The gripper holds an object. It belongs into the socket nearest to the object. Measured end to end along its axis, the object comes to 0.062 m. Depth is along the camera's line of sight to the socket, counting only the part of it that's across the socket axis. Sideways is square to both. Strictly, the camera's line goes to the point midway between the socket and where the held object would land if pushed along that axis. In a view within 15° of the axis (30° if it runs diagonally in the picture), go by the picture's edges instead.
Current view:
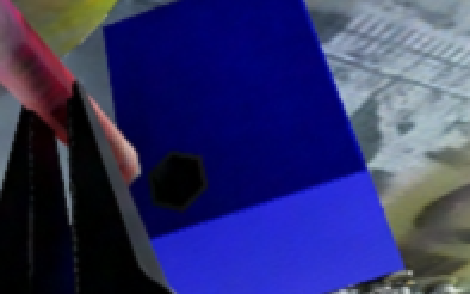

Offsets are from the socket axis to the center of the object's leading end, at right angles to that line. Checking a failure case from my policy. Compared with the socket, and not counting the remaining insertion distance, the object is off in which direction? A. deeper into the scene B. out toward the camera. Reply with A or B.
A
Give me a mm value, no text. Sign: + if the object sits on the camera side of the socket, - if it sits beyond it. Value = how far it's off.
-4.8
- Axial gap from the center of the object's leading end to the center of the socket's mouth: 5.8 mm
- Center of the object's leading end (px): (122,169)
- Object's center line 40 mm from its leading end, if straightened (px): (13,37)
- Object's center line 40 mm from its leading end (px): (35,76)
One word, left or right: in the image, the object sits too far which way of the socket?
left
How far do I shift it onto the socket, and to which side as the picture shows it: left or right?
5.9 mm to the right
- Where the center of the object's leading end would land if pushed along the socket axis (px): (134,184)
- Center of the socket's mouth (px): (177,180)
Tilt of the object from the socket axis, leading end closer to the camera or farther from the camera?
Farther
